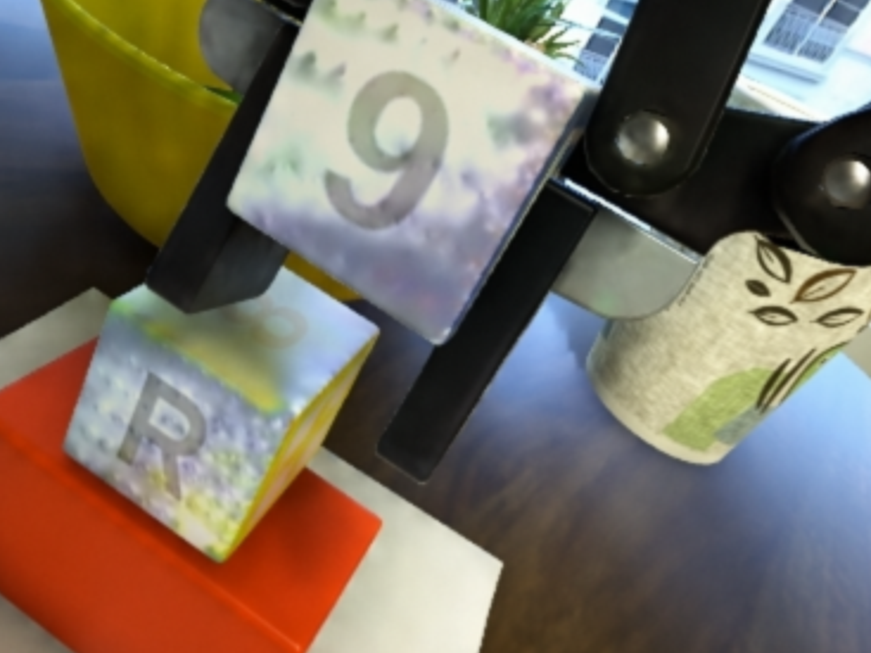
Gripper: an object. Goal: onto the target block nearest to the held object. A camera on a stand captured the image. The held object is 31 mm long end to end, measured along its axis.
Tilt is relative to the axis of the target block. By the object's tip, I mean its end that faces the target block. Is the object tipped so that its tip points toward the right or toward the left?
Its tip points toward the left.
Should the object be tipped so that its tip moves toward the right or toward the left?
Its tip should move toward the right.
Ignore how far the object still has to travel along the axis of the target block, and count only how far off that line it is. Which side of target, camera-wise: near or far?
Near.
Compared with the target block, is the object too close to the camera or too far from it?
Too close
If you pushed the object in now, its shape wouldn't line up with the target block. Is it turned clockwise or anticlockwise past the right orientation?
It's turned clockwise past it.
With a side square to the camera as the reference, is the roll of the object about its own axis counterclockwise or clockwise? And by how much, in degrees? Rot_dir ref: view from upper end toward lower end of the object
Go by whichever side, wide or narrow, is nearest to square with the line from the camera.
15° clockwise
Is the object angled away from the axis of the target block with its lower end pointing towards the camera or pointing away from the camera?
Towards
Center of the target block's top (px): (260, 313)
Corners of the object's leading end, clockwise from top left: (219, 207), (338, 181), (505, 286), (438, 353)
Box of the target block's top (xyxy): [107, 233, 384, 422]
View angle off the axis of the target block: 55°
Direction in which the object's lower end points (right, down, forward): [-0.45, 0.85, 0.27]
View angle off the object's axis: 69°
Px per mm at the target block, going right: 6.9
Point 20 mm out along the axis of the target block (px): (308, 200)
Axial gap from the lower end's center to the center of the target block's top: 21.1 mm
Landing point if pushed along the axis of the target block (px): (319, 373)
